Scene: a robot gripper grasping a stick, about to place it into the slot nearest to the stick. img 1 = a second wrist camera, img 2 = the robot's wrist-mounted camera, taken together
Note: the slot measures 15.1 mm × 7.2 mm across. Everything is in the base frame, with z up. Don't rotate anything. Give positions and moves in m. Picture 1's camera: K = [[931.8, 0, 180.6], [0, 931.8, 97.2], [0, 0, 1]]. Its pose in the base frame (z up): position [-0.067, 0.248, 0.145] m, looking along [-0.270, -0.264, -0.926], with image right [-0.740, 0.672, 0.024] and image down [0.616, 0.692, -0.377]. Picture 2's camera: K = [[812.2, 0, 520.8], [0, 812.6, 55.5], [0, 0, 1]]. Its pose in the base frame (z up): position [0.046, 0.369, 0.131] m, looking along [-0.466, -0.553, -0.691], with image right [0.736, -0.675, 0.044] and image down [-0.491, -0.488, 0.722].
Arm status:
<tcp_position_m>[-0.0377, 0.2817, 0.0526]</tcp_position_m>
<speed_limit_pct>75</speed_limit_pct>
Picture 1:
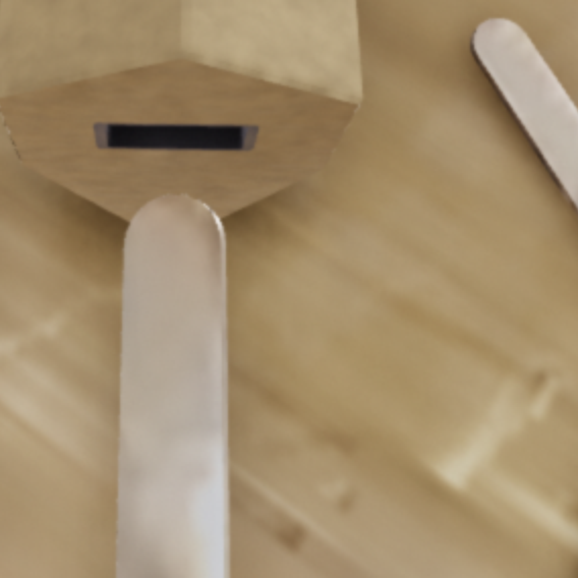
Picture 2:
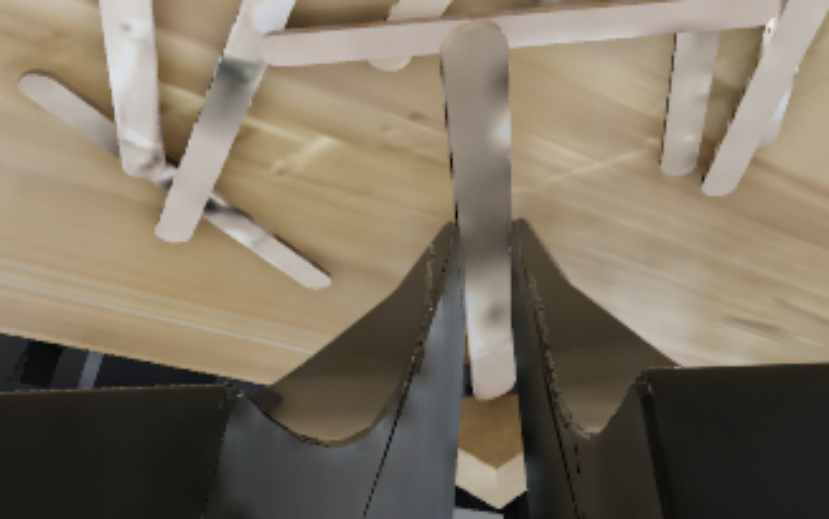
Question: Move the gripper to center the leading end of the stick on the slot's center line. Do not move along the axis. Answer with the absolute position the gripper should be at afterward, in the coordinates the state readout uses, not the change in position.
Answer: [-0.0378, 0.2818, 0.0456]
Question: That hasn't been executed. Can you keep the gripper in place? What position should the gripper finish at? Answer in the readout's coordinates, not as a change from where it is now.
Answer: [-0.0377, 0.2817, 0.0526]
